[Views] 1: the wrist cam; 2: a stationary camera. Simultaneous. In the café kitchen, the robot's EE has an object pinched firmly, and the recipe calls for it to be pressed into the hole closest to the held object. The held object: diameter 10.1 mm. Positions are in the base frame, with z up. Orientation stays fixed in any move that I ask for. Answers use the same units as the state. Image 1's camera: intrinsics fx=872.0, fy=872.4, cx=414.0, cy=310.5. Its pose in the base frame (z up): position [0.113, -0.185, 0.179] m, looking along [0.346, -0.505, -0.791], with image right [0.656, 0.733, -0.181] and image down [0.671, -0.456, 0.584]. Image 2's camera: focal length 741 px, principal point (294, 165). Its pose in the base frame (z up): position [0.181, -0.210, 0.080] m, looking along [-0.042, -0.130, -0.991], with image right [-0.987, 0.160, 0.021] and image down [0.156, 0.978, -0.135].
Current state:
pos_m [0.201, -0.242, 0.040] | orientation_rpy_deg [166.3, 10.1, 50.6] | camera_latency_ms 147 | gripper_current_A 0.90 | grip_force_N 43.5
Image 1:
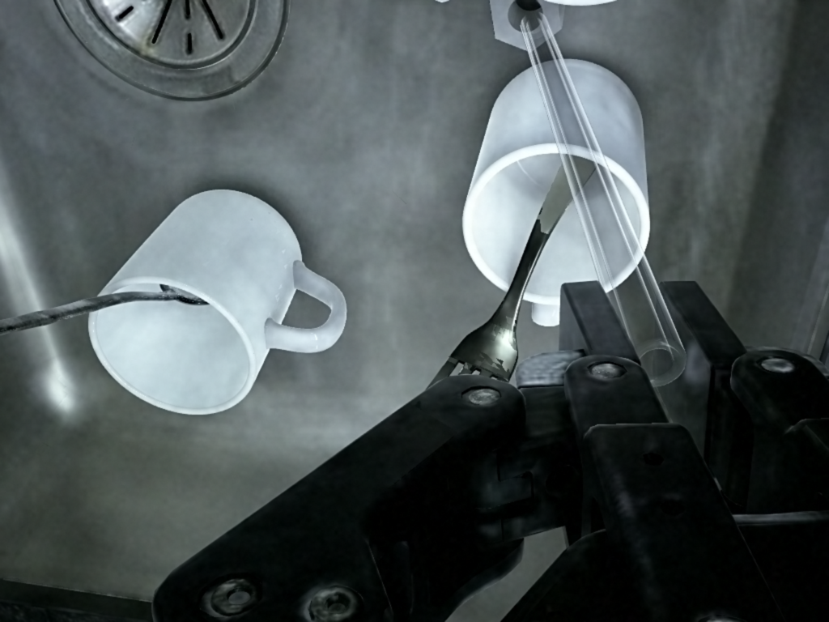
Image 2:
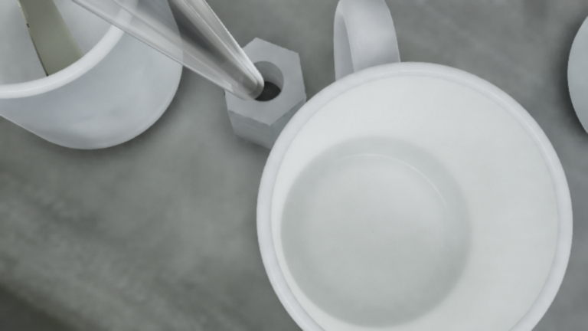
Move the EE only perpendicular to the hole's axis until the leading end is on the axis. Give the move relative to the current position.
[-0.005, 0.000, 0.000]

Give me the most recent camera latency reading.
147 ms
